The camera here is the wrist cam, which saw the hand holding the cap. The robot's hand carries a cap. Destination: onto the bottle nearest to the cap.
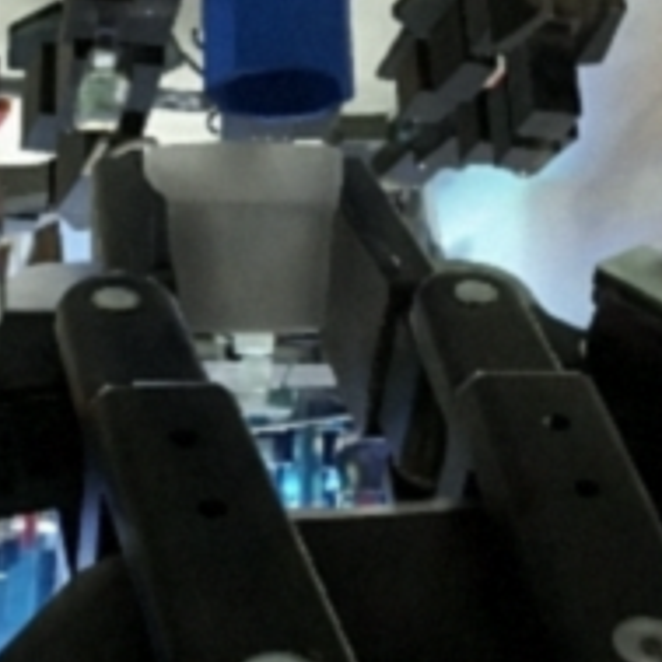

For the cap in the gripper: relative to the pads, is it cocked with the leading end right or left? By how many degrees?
1° right
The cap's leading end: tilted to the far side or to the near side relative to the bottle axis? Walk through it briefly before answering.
If it were straight, the cap would be seen about 71° from end-on
It's seen about 84° from end-on
Its rear end leans 84 - 71 = 13° to the far side, so its leading end points to the near side
Answer: near side
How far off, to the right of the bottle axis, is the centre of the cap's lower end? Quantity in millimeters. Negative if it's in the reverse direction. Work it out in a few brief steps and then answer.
Leading end at (242, 151), bottle at (280, 94)
Gap along the axis ≈ 7.9 mm
Pushed straight on, it lands at (242, 93)
Its miss has a component of 38.0 px left
Scale that way ≈ 7.63 px/mm
Offset = 38.0 / 7.63 = 5.0 mm
Answer: -5.0
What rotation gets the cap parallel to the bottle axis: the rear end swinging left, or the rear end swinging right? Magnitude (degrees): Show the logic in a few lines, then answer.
Leading end at (242, 151)
20 mm back along its center line: (240, 307)
If it were straight, that would be at (242, 304)
The difference has a component of 2.1 px left
At about 7.99 px/mm, that's 2.1 / 7.99 = 0.3 mm
Its rear end leans asin(0.3 / 20) = 1° that way, so its leading end points right
Answer: 1° right
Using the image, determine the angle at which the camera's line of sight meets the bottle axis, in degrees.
68
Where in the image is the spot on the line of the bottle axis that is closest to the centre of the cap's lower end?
(281, 151)
